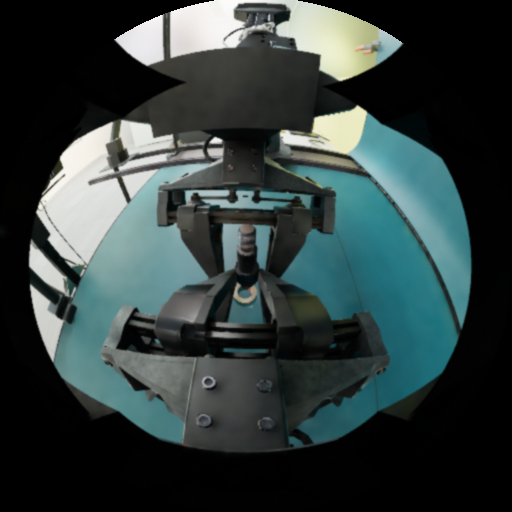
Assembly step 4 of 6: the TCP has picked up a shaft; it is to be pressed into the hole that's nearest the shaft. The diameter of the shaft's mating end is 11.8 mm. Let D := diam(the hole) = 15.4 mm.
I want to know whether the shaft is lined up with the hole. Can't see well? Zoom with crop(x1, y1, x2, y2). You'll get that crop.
crop(180, 230, 280, 330)
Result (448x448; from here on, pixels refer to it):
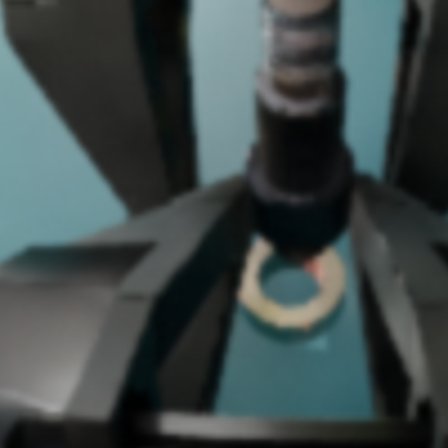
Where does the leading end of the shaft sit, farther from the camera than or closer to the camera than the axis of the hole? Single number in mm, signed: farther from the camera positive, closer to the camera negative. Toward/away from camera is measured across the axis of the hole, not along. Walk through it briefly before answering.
Lower end at [299, 241], hole at [291, 277]
Gap along the axis ≈ 20.5 mm
Pushed straight in, it lands at [300, 285]
Its miss has a component of 8.7 px closer to the camera
Scale that way ≈ 3.86 px/mm
Offset = 8.7 / 3.86 = 2.3 mm
Final answer: -2.3
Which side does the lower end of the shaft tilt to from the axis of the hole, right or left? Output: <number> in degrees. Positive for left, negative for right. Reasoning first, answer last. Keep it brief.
Lower end at [299, 241]
50 mm back along its center line: [299, 72]
If it were straight, that would be at [294, 82]
The difference has a component of 5.8 px right
At about 6.34 px/mm, that's 5.8 / 6.34 = 0.9 mm
Its rear end leans asin(0.9 / 50) = 1° that way, so its lower end points left
Final answer: 1
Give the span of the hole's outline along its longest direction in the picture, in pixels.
67 px
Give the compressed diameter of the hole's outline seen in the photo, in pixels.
59 px
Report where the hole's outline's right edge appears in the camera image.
[324, 276]
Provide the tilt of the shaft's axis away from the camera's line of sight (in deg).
32 degrees
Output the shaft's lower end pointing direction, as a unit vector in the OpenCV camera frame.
[-0.04, 0.66, 0.75]
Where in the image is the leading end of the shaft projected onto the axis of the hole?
[288, 232]
